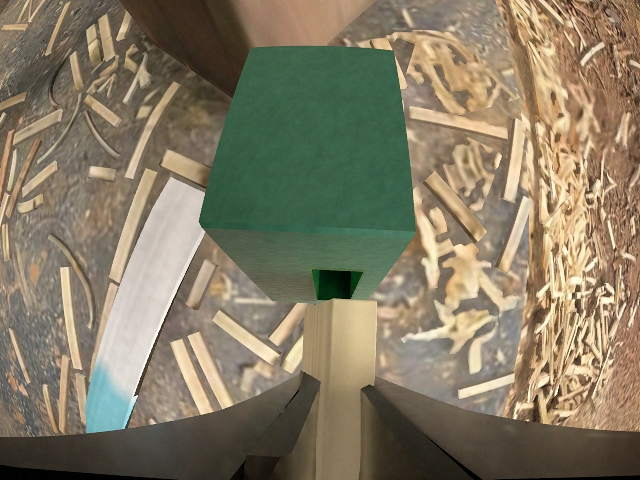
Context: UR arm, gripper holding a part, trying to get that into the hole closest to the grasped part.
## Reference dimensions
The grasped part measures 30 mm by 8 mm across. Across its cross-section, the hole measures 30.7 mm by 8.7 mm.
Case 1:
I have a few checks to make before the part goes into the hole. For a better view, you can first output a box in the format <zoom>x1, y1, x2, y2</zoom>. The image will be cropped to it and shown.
<zoom>160, 150, 490, 480</zoom>
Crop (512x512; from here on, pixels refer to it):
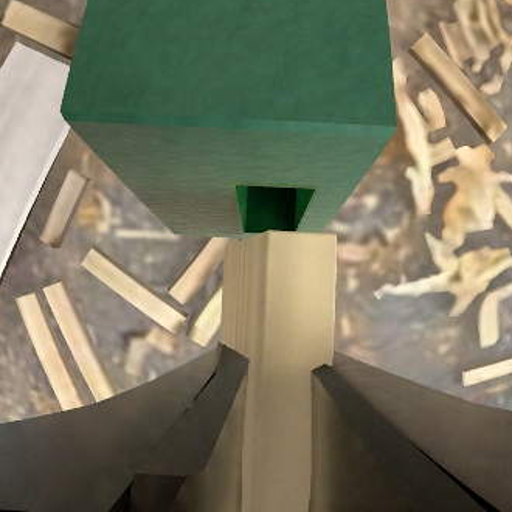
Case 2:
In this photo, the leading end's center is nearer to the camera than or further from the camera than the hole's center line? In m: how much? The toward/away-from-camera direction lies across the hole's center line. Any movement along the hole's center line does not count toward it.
0.000 m
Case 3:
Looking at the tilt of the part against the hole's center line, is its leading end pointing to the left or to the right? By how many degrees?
Left, 1°
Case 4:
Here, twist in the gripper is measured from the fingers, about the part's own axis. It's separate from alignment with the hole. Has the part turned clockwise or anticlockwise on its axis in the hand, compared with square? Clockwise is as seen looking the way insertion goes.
Clockwise
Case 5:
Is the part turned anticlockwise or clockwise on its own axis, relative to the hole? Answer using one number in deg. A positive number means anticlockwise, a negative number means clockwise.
-13
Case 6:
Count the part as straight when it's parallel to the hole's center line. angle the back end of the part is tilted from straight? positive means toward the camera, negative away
-4°
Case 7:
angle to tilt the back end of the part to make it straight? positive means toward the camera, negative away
+4°
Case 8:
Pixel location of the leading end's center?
(269, 241)
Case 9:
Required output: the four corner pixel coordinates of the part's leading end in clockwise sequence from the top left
(224, 245), (267, 229), (338, 233), (271, 248)
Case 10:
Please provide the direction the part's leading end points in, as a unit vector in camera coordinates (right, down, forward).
[0.05, -0.96, 0.28]
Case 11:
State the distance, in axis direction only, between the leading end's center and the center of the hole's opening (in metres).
0.004 m
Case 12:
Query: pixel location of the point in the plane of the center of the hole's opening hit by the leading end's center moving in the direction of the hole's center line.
(270, 215)
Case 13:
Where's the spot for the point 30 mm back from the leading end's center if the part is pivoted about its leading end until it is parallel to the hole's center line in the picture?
(256, 456)
